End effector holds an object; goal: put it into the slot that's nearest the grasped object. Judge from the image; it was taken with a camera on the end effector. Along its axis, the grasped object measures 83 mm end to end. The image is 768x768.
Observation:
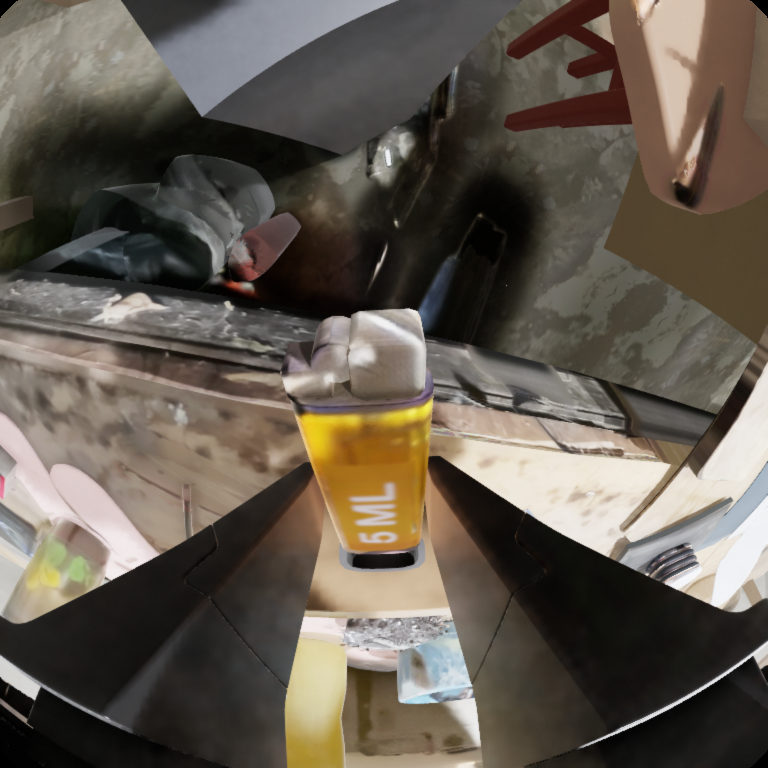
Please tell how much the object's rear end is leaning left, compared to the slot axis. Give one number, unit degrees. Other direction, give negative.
1
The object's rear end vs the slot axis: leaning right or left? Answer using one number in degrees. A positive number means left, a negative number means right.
1
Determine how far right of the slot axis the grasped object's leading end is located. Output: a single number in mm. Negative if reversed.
0
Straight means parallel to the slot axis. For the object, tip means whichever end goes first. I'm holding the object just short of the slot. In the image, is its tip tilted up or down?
Down
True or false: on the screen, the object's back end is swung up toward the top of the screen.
True
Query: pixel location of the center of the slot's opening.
(382, 552)
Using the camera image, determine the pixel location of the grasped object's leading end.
(381, 539)
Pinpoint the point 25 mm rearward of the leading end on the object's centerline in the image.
(376, 505)
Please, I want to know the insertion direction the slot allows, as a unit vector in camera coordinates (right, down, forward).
[0.02, 0.64, 0.76]
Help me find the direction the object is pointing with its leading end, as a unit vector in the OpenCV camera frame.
[0.04, 0.73, 0.68]
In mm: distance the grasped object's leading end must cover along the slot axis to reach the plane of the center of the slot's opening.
Hard to tell when looking along the axis: about 13 to 29 mm. A look from the side would help.
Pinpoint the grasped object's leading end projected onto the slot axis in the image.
(380, 539)
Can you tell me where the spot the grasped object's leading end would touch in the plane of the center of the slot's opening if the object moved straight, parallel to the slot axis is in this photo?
(382, 552)
